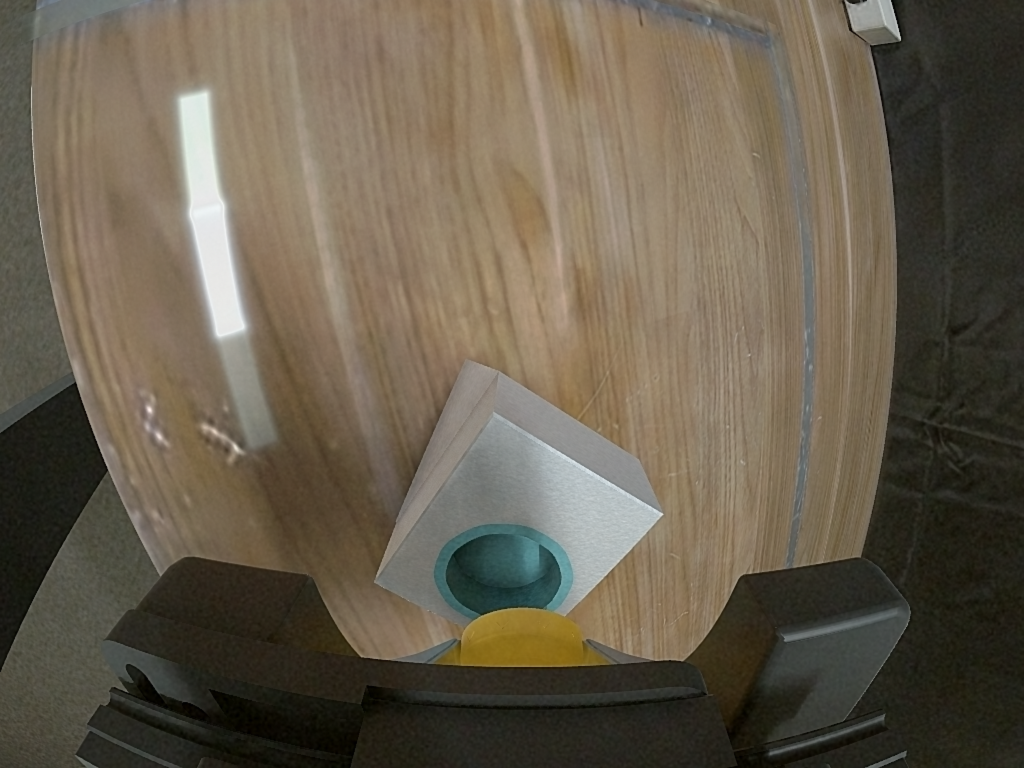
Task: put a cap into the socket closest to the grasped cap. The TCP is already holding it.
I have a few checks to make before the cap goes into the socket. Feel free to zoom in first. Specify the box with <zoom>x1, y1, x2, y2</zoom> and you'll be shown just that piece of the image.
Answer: <zoom>370, 470, 610, 710</zoom>
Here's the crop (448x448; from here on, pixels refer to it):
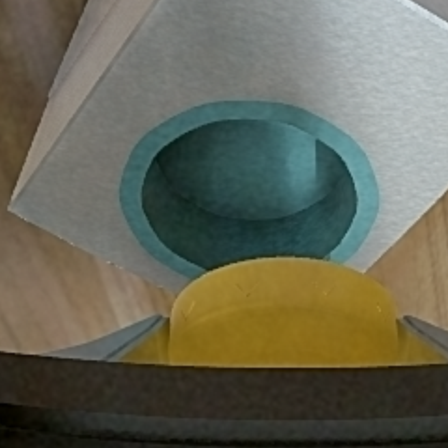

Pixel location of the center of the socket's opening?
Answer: [248, 204]

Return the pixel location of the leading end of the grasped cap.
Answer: [284, 324]

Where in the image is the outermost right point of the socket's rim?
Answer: [357, 205]

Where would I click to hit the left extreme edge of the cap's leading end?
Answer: [171, 320]

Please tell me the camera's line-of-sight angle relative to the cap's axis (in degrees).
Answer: 56

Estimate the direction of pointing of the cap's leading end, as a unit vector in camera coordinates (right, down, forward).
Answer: [0.01, -0.43, 0.90]

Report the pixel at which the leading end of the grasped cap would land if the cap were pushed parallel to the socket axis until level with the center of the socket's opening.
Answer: [284, 231]

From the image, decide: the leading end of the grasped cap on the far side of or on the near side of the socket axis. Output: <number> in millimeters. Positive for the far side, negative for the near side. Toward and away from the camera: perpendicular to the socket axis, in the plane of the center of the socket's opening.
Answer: 7

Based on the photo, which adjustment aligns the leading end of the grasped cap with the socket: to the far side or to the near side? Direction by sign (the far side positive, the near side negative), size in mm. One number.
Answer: -7

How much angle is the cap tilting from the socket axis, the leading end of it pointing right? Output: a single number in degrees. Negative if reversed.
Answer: 0

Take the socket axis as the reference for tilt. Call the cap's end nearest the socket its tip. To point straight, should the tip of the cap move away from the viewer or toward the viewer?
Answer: away

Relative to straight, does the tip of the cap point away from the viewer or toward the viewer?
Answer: toward
